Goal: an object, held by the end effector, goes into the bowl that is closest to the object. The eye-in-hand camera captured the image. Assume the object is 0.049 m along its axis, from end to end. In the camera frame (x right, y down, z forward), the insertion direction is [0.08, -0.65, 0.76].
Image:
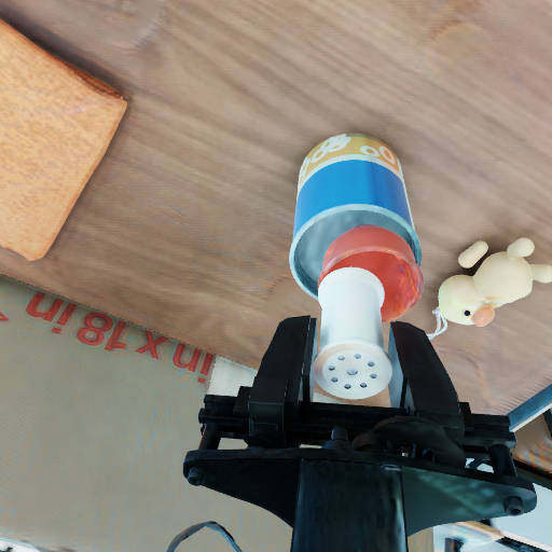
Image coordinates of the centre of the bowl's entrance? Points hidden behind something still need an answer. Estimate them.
(370, 289)

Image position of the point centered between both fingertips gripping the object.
(352, 342)

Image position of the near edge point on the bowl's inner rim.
(368, 251)

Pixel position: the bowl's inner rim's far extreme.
(371, 322)

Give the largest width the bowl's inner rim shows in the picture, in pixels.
96 px

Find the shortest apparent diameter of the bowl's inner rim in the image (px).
70 px

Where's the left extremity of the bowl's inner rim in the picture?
(322, 292)

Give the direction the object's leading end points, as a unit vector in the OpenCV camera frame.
[0.11, -0.55, 0.83]

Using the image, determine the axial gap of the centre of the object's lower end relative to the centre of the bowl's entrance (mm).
3.0 mm

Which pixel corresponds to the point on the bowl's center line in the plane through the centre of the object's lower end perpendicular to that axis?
(370, 293)

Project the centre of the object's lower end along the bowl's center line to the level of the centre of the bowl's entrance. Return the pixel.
(350, 289)

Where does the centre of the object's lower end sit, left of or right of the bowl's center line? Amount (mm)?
Left, 8.7 mm

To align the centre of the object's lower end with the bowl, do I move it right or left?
Right

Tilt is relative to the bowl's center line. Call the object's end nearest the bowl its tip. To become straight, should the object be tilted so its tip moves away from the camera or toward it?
It should be tilted so its tip moves toward the camera.

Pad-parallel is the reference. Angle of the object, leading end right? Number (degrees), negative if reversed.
-1

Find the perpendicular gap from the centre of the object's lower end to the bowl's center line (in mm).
8.7 mm
